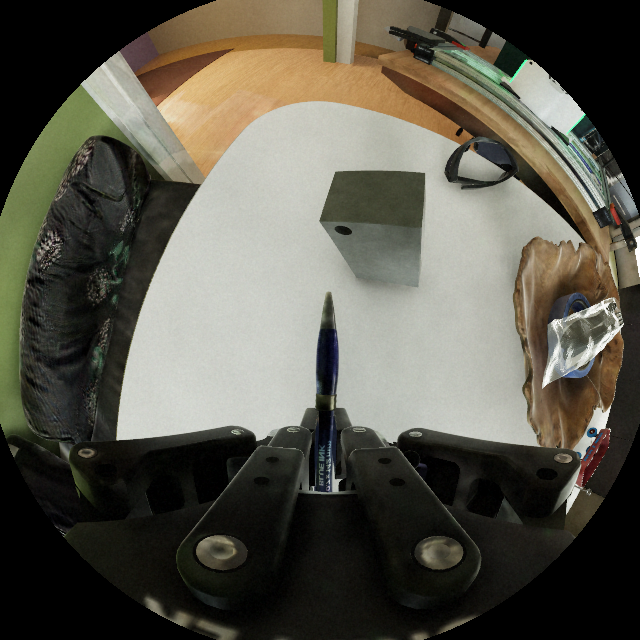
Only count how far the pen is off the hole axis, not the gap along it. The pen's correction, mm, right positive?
-0.8 mm

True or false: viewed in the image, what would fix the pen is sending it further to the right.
False

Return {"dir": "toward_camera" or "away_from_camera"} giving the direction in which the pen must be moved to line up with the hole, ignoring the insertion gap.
{"dir": "toward_camera"}

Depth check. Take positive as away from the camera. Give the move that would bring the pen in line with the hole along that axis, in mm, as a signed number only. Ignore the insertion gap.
-5.9

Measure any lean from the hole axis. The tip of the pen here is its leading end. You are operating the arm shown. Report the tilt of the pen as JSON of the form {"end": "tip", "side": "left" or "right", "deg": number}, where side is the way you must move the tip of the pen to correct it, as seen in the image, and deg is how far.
{"end": "tip", "side": "right", "deg": 13}

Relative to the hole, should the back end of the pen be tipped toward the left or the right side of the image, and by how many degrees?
Toward the left side, 13 degrees

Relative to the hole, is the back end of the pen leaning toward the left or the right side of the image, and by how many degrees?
Toward the right side, 13 degrees
